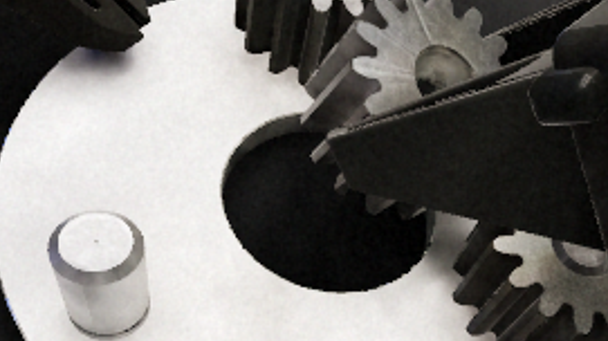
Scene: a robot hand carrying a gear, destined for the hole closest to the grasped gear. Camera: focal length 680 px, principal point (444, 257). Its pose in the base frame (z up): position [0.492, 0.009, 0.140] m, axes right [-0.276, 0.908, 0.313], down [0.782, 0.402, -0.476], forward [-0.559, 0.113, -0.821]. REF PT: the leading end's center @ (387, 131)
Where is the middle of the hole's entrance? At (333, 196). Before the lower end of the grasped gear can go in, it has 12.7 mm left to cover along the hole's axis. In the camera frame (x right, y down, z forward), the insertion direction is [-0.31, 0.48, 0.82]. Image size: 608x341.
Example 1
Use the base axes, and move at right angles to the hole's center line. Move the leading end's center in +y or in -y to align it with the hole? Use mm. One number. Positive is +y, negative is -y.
-5.4

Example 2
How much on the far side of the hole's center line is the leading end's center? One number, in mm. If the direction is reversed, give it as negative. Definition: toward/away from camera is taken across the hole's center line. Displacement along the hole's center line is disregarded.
13.3

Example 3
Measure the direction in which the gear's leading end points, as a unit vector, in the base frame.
[-0.12, -0.29, -0.95]

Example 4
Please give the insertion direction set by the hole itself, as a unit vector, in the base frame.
[0.00, 0.00, -1.00]

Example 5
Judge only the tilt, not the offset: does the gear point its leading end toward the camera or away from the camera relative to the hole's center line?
Away

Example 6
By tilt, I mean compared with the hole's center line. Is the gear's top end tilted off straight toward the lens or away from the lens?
Toward the lens, 9 degrees.

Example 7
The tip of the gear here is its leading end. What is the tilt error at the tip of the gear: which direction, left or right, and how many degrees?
Left, 16°

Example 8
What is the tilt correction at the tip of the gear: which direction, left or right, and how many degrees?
Right, 16°

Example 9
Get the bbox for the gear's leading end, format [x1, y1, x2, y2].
[300, 48, 462, 219]

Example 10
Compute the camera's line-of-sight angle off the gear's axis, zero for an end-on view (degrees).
37°

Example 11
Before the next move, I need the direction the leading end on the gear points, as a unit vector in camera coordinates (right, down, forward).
[-0.53, 0.24, 0.81]

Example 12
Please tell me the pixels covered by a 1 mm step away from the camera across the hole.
3.5

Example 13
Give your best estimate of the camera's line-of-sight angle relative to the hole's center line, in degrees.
35°

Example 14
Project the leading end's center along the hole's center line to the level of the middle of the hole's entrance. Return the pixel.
(374, 164)

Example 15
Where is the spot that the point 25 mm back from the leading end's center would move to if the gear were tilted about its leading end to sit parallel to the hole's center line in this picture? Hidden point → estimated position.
(417, 53)
